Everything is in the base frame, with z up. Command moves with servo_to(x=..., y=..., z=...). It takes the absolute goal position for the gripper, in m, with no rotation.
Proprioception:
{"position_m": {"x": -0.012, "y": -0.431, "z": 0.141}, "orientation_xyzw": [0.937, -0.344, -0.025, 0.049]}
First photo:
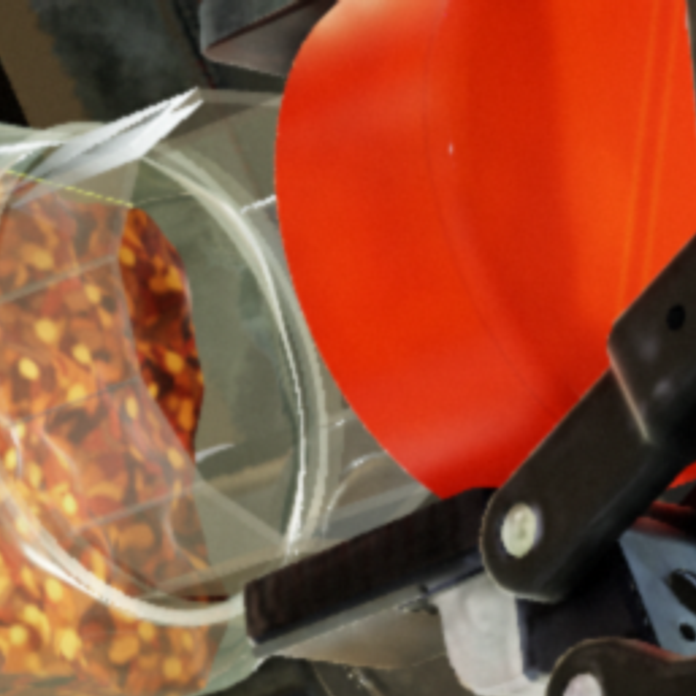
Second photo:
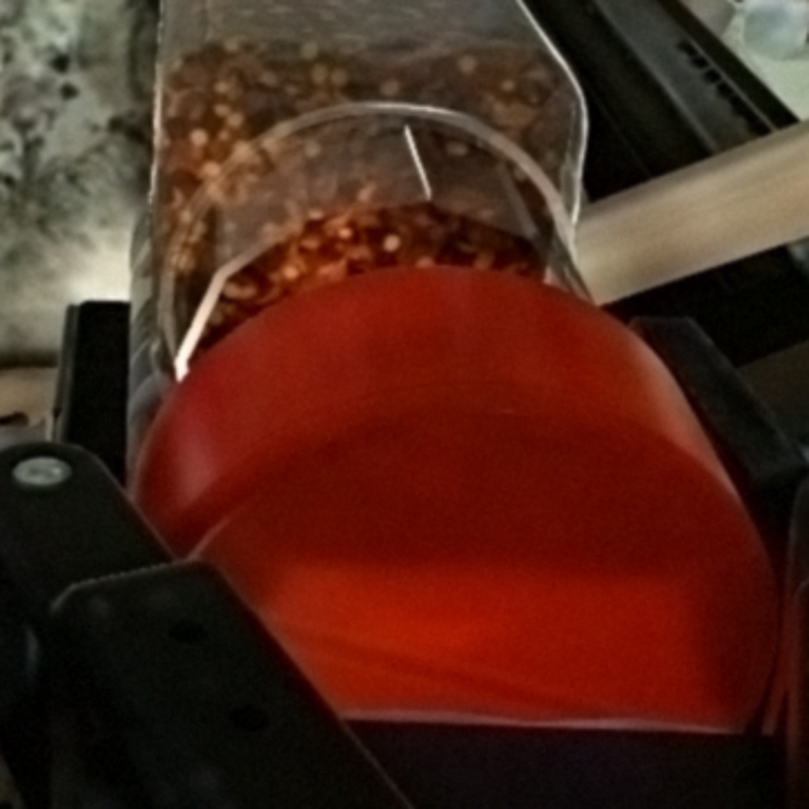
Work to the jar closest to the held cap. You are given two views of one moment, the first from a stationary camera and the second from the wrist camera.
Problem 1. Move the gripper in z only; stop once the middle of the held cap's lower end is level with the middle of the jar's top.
servo_to(x=-0.012, y=-0.431, z=0.113)
